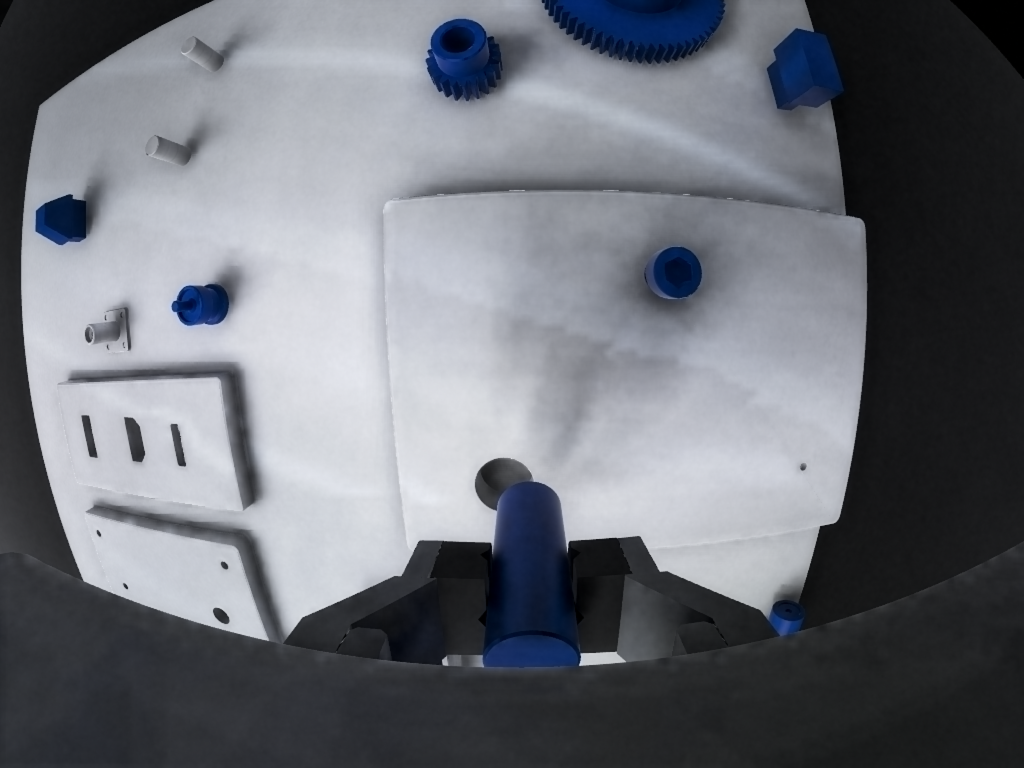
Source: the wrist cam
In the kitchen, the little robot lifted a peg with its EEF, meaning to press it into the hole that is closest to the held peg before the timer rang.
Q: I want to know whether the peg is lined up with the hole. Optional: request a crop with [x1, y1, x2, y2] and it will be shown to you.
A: [330, 400, 690, 760]
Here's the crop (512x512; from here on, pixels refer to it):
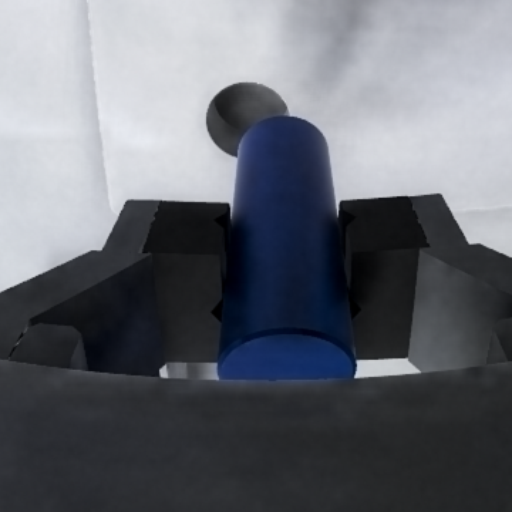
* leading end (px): (283, 153)
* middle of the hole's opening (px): (248, 121)
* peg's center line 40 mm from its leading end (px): (286, 320)
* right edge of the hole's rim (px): (290, 123)
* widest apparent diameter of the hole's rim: 84 px
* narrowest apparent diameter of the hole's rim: 76 px
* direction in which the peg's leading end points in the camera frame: [0.02, -0.29, 0.96]
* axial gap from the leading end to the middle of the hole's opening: 16 mm
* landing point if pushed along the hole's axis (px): (283, 118)

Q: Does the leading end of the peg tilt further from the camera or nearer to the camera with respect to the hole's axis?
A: nearer

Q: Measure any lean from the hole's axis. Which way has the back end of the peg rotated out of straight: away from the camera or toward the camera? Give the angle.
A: Away from the camera, 6°

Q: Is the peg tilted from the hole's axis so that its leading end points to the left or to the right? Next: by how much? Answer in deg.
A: left, 1°

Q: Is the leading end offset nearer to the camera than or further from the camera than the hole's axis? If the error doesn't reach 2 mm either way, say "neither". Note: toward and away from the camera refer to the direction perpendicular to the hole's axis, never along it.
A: neither
